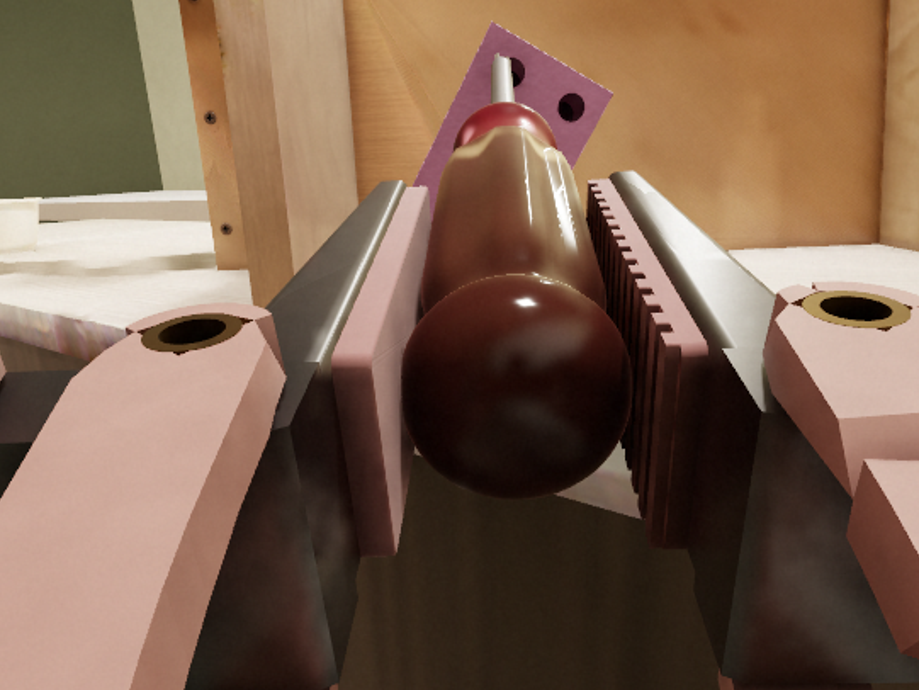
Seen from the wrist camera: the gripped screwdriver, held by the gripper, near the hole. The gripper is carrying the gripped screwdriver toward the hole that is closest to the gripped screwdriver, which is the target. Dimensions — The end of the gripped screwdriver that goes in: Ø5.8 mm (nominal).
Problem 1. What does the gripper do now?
Swing the gripped screwdriver's rear end 16 deg toward the top of the picture, pivoting on its leading end. Move the gripped screwdriver 4 mm right and 2 mm toward the bottom of the picture. Then push it straight in.
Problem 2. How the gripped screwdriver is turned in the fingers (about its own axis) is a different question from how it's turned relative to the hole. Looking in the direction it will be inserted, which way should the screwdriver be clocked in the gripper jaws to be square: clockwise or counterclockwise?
Counterclockwise
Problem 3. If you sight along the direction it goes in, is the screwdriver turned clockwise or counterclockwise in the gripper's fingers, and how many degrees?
Clockwise, 20 degrees
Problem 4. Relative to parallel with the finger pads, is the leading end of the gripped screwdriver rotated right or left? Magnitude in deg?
0 deg
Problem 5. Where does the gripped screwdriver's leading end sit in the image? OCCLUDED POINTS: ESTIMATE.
[500, 61]
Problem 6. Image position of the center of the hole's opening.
[511, 72]
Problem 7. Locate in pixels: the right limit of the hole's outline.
[525, 72]
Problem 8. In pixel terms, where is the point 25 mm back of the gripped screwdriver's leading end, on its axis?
[501, 77]
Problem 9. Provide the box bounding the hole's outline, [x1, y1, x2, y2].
[497, 57, 524, 87]
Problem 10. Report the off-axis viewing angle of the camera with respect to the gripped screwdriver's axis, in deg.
9
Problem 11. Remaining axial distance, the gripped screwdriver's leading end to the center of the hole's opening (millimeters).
Hard to tell from nearly end-on: about 0 to 24 mm. A side view would help.
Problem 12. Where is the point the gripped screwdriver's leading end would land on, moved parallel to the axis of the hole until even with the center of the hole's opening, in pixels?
[500, 67]
